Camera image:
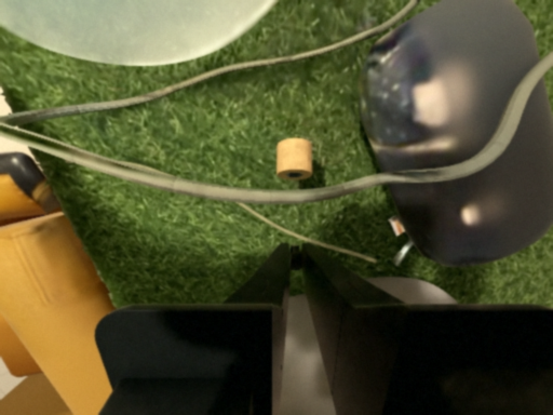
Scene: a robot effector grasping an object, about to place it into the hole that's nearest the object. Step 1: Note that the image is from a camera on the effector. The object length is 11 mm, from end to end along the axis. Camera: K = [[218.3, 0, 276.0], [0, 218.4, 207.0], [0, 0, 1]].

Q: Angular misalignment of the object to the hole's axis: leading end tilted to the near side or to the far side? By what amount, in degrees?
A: near side, 15°

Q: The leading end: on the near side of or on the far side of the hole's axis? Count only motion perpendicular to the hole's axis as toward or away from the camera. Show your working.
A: Leading end at (295, 245), hole at (294, 175)
Gap along the axis ≈ 37.2 mm
Pushed straight in, it lands at (295, 172)
Its miss has a component of 2.4 px to the near side
Scale that way ≈ 0.58 px/mm
Offset = 2.4 / 0.58 = 4.1 mm
So: near side

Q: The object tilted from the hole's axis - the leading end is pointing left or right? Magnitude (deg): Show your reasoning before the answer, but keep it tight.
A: Leading end at (295, 245)
10 mm back along its center line: (294, 264)
If it were straight, that would be at (295, 266)
The difference has a component of 0.3 px left
At about 2.03 px/mm, that's 0.3 / 2.03 = 0.1 mm
Its back end leans asin(0.1 / 10) = 1° that way, so its leading end points right
So: right, 1°

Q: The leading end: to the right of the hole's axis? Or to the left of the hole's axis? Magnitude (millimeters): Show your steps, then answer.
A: Leading end at (295, 245), hole at (294, 175)
Gap along the axis ≈ 37.2 mm
Pushed straight in, it lands at (295, 172)
Its miss has a component of 0.8 px right
Scale that way ≈ 1.89 px/mm
Offset = 0.8 / 1.89 = 0.4 mm
So: right, 0.4 mm
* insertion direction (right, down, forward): [0.01, -0.99, 0.15]
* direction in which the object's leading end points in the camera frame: [0.01, -0.99, -0.12]
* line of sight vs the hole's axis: 73°
